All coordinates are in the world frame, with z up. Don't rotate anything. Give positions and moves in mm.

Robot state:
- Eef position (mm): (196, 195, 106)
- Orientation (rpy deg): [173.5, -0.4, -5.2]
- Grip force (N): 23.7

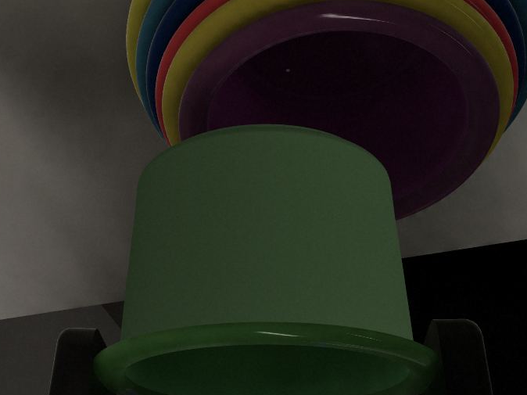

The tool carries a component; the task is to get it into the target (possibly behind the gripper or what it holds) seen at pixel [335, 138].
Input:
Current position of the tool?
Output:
(196, 195, 106)
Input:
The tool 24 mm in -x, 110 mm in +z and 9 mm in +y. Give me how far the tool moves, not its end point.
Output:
(-24, 9, 110)
